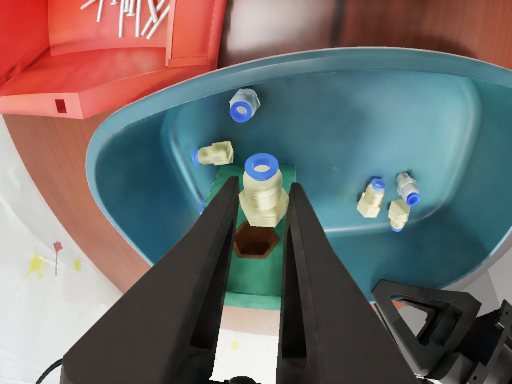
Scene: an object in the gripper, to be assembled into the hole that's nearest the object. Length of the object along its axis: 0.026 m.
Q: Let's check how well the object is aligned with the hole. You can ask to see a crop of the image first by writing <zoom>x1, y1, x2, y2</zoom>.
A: <zoom>200, 130, 360, 290</zoom>
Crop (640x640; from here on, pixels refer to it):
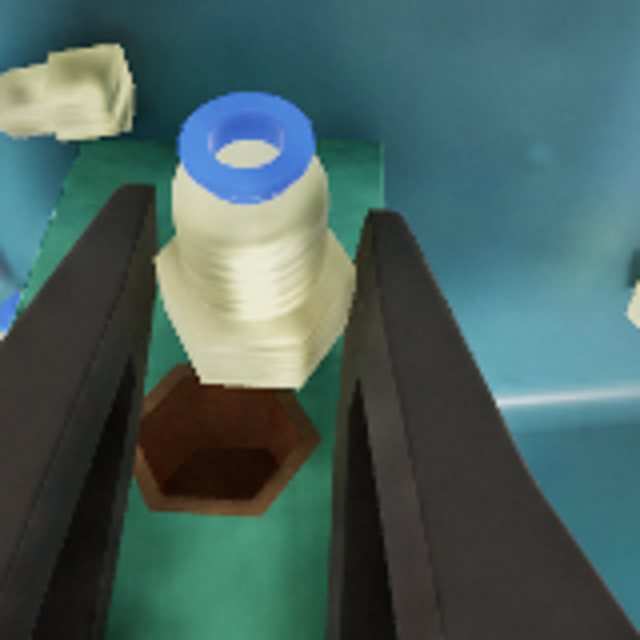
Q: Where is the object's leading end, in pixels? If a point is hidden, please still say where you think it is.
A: x=257, y=316
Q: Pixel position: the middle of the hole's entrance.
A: x=216, y=435
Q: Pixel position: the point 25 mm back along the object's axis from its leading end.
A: x=246, y=144
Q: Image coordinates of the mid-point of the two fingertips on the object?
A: x=257, y=238
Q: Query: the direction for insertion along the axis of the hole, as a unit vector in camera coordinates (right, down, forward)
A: [0.08, 0.74, 0.67]
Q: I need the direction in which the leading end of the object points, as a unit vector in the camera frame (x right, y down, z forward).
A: [0.07, 0.60, 0.80]
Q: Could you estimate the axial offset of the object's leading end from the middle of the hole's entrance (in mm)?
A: 20 mm
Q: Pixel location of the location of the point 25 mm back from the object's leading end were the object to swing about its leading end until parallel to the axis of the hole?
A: x=240, y=107
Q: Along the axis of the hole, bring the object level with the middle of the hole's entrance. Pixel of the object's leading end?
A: x=267, y=434
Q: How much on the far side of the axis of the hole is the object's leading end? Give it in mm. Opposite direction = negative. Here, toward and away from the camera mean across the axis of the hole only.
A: -1
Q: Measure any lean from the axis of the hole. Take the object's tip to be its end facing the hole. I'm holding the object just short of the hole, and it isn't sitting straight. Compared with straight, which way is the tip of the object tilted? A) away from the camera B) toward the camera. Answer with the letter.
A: A
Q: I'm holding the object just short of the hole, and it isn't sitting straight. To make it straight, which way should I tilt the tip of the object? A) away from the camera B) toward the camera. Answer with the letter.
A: B
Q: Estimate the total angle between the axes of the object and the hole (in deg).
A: 11 degrees
